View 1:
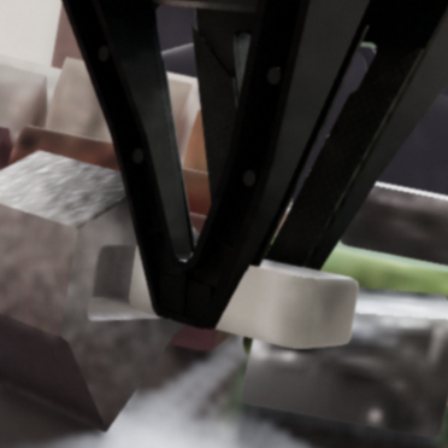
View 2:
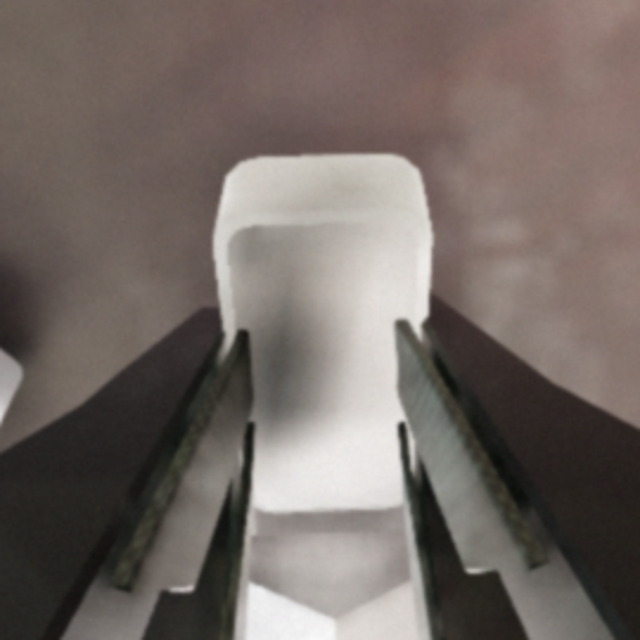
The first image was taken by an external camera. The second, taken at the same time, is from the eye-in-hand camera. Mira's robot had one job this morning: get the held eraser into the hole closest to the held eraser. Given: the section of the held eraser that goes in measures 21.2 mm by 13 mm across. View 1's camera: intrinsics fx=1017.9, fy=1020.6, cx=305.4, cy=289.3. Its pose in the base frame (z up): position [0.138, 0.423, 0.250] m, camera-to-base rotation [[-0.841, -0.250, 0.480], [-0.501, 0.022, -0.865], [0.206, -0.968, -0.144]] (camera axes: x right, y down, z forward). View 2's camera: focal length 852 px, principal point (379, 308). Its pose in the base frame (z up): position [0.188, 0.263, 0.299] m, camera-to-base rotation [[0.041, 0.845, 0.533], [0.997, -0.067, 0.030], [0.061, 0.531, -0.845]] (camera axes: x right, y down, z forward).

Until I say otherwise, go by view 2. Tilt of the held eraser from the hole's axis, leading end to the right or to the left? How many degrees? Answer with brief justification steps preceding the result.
Leading end at (330, 476)
30 mm back along its center line: (323, 282)
If it were straight, that would be at (329, 272)
The difference has a component of 6.2 px to the left
At about 9.23 px/mm, that's 6.2 / 9.23 = 0.7 mm
Its tail end leans asin(0.7 / 30) = 1° that way, so its leading end points to the right
So: right, 1°
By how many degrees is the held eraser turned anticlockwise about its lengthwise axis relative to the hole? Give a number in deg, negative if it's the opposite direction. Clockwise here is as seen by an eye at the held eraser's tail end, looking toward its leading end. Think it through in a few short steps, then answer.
Across its leading end, its midline runs from (256, 478) to (404, 473)
Matched to the hole, that would run from (256, 479) to (404, 473)
So it's rolled about 1° clockwise
So: -1
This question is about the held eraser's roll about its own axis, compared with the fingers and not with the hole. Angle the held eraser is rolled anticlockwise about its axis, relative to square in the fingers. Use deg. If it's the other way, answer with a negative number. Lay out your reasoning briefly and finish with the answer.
Across its leading end, its midline runs from (256, 478) to (404, 473)
Square in the fingers, that would run from (256, 479) to (404, 473)
So it's rolled about 1° clockwise
So: -1
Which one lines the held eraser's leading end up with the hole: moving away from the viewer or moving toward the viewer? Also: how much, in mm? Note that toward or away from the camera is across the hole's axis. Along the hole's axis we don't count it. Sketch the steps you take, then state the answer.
View 2: leading end at (330, 476), hole at (332, 489)
View 1: leading end at (158, 273), hole at (134, 282)
Let g be the gap along the axis, d the offset away from view 2's camera, and s the offset to the right in view 2
s ≈ -0.1 mm
In view 2 it looks 1.7 mm out along the axis: 0.72 g + 0.7 d = 1.7
In view 1 it looks -3.5 mm across the axis (down is positive): 0.98 d + 0.22 s = -3.5
Solving: g = 5.8 mm, d = -3.5 mm
So: away, 3.5 mm
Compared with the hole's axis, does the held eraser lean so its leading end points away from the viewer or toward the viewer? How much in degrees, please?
away, 4°
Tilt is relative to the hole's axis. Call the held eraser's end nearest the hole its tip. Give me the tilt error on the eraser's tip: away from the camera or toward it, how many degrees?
Away from the camera, 4°
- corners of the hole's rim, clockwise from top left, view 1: (99, 244), (179, 247), (166, 317), (85, 321)
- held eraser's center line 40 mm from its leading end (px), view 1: (323, 311)
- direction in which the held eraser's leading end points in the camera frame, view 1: [-0.83, -0.18, 0.53]
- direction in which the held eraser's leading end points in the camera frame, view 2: [-0.01, 0.81, 0.59]
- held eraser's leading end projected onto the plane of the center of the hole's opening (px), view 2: (331, 508)
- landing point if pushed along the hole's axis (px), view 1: (138, 266)
